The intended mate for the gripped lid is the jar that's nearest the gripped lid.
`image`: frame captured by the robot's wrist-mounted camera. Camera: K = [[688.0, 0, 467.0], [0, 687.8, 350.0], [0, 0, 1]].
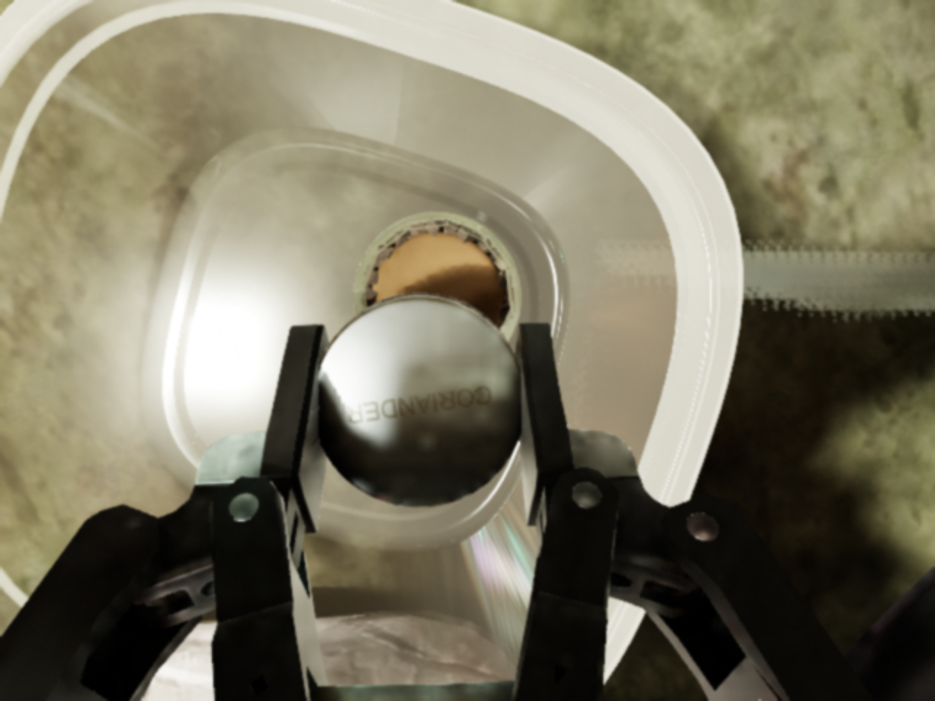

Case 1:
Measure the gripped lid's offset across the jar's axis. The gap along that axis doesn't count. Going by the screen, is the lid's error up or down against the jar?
The error is down on the screen.
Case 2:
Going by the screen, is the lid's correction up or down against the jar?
The correction is up on the screen.
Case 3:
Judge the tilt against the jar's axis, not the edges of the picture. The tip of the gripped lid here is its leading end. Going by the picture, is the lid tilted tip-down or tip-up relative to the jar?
tip-down
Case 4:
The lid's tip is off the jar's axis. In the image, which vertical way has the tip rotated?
Down
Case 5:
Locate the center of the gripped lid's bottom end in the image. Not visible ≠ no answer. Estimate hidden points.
[421, 393]
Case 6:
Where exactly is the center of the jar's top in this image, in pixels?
[436, 302]
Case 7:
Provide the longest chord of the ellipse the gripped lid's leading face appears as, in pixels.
201
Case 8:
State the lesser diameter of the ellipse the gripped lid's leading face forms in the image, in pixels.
197
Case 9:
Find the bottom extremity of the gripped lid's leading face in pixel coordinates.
[422, 491]
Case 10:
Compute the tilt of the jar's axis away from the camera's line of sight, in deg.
5.3
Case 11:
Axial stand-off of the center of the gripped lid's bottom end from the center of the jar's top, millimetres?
Can't tell exactly from nearly end-on: probably 0 to 9 mm. A side view would settle it.
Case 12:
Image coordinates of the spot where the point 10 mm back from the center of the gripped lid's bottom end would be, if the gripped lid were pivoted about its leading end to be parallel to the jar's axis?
[419, 403]
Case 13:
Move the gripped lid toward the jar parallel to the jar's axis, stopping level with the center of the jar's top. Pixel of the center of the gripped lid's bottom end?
[421, 389]
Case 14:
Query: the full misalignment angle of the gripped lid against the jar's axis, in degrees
4.0
